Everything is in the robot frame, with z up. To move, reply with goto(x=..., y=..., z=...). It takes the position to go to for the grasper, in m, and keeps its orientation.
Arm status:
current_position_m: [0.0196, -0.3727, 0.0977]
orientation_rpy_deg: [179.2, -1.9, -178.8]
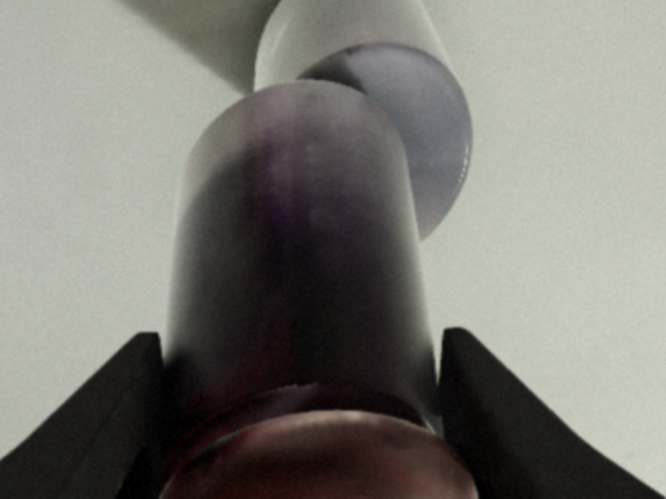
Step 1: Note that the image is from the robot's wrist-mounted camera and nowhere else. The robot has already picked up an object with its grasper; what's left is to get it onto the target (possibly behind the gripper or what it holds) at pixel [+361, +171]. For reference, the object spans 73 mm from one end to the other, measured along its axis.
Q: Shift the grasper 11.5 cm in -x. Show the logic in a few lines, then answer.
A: Now at [0.0196, -0.3727, 0.0977]
Move by [-0.1150, 0.0000, 0.0000]
x: 0.0196 - 0.1150 = -0.0954
y: -0.3727 + 0.0000 = -0.3727
z: 0.0977 + 0.0000 = 0.0977
Final answer: goto(x=-0.0954, y=-0.3727, z=0.0977)
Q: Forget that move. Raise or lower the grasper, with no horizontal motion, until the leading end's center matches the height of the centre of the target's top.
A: goto(x=0.0196, y=-0.3727, z=0.0936)
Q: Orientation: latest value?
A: [179.2, -1.9, -178.8]
